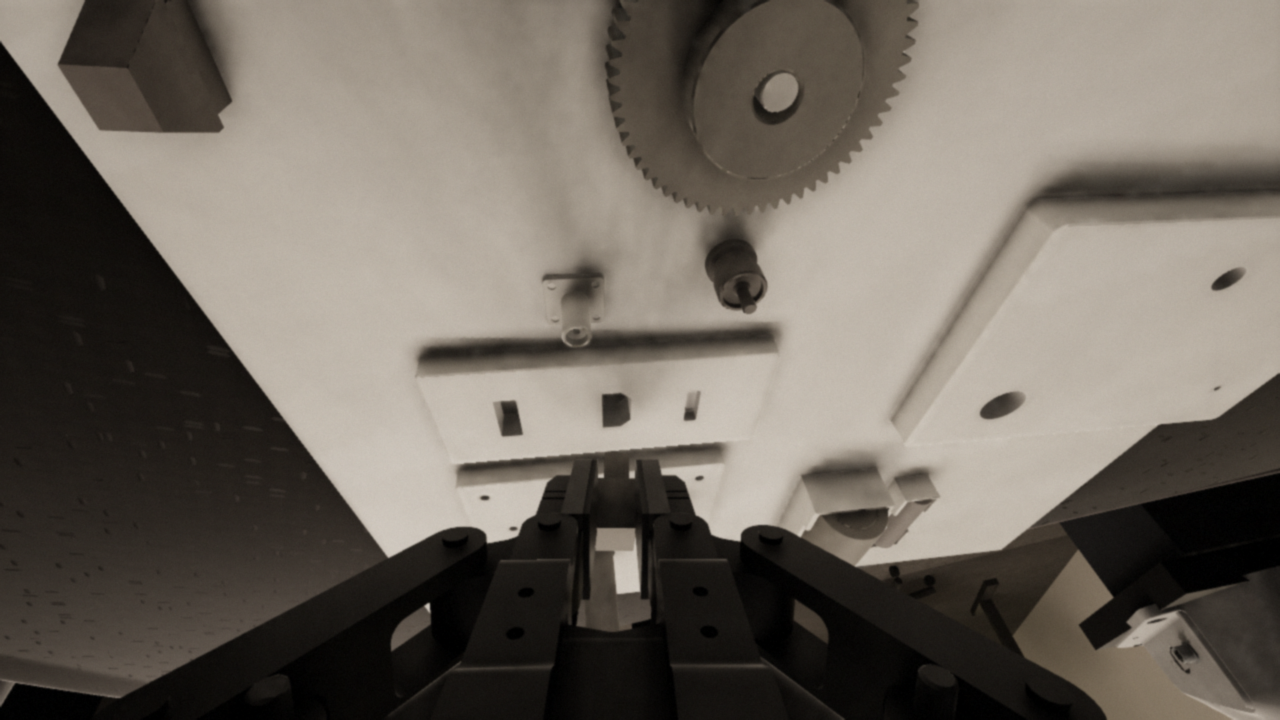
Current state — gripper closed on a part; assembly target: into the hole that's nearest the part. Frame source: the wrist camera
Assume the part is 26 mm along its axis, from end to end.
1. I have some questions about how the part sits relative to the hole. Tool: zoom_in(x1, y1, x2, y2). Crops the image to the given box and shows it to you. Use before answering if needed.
zoom_in(470, 390, 720, 640)
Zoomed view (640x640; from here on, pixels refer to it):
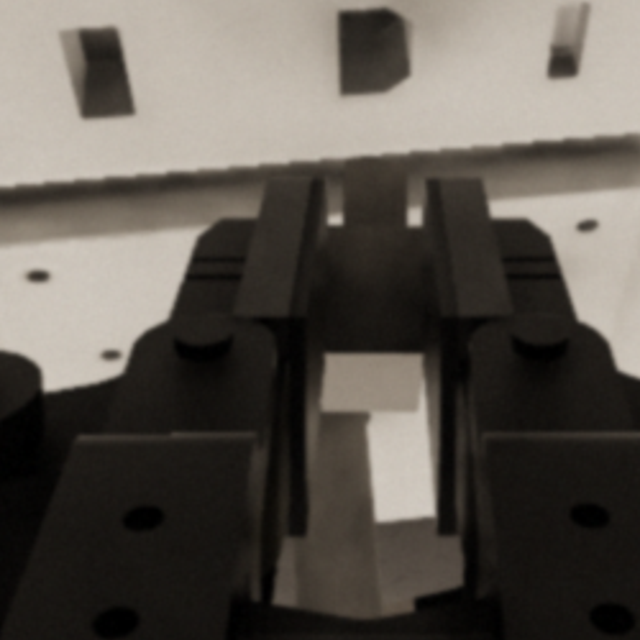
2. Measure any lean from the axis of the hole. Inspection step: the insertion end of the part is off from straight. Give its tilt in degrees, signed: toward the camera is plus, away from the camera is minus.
6°
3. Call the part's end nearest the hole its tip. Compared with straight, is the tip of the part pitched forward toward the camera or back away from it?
The tip is pitched forward toward the camera.
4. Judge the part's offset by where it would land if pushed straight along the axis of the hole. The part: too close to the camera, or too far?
Too far
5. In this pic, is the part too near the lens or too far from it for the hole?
Too far
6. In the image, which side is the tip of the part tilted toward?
Right
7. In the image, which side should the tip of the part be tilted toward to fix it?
Left
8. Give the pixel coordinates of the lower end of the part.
(375, 188)
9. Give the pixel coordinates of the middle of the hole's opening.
(376, 53)
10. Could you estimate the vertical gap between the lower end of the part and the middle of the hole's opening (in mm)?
16.7 mm
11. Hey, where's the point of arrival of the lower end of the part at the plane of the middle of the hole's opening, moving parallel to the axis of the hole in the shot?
(364, 87)
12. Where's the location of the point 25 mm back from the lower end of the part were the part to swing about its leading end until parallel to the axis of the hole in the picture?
(394, 366)
